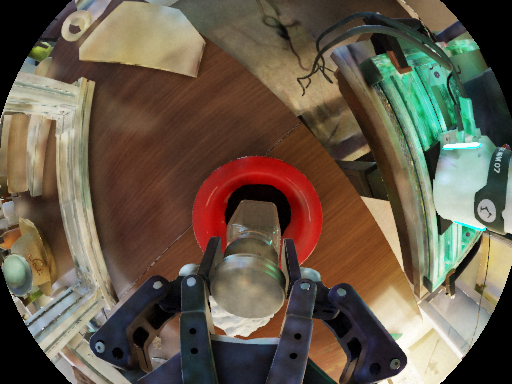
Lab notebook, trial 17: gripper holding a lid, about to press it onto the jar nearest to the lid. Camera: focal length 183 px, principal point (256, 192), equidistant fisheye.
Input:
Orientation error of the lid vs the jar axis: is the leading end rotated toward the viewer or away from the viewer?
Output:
Toward
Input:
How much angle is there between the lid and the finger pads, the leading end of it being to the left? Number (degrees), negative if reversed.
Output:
-1
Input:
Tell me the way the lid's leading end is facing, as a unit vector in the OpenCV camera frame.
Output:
[0.04, -0.26, 0.97]
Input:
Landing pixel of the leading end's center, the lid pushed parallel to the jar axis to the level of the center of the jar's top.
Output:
(251, 264)
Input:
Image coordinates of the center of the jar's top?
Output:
(250, 264)
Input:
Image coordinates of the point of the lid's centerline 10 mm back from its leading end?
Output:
(248, 294)
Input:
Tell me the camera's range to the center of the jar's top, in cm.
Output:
13.7 cm
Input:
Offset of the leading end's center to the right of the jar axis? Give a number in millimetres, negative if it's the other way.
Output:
0.5
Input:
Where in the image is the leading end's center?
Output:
(249, 283)
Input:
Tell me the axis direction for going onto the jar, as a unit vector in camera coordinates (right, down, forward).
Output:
[0.03, -0.15, 0.99]
